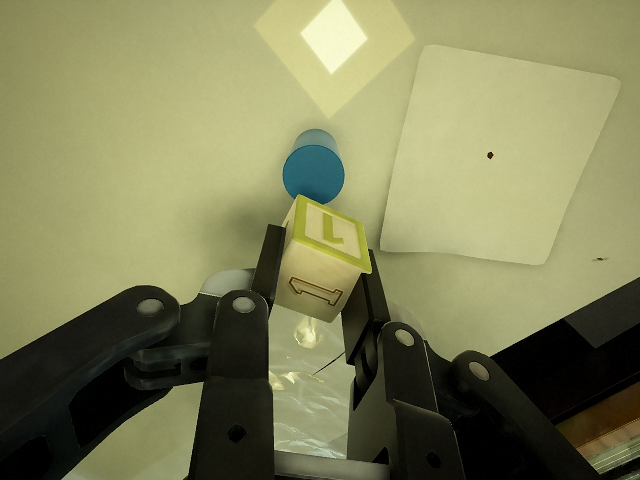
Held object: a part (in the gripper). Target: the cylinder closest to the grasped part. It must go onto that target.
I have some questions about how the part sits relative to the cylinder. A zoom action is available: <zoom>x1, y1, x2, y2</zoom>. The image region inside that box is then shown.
<zoom>180, 110, 430, 360</zoom>
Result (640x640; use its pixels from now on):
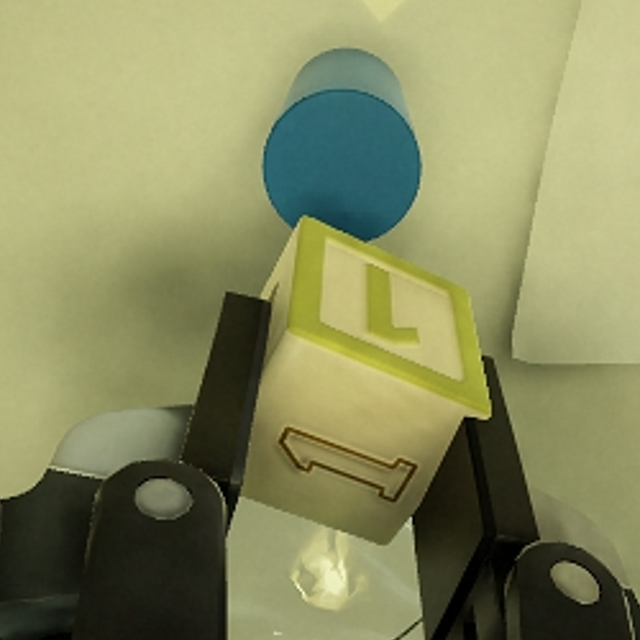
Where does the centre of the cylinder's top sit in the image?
(341, 171)
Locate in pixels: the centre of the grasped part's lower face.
(346, 322)
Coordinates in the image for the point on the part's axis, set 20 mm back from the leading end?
(342, 403)
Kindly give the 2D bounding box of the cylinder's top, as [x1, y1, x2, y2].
[263, 90, 421, 246]
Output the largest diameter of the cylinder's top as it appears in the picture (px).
161
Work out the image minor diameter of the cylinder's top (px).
155
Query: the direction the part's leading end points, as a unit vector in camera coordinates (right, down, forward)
[0.01, -0.59, 0.80]
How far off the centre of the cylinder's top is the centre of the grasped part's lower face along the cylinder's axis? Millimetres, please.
Unclear from nearly end-on: roughly 14 to 30 mm. A look from the side would help.
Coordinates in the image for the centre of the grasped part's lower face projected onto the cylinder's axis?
(339, 212)
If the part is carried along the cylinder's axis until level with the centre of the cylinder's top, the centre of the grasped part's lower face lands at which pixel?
(347, 268)
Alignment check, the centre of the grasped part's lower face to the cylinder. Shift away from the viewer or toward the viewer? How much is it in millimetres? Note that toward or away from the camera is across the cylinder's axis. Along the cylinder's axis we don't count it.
18.5 mm toward
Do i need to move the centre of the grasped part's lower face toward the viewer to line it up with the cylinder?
yes
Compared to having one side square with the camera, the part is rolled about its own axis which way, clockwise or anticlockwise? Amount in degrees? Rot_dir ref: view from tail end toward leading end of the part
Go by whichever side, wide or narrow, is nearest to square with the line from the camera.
24° clockwise
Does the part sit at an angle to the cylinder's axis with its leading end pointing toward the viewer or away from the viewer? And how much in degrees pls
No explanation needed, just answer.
11° toward
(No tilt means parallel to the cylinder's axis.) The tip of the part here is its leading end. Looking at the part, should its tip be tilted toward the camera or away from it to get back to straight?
away
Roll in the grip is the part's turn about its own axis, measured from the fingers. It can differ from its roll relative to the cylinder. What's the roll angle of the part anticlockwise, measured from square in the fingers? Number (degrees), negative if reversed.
-10
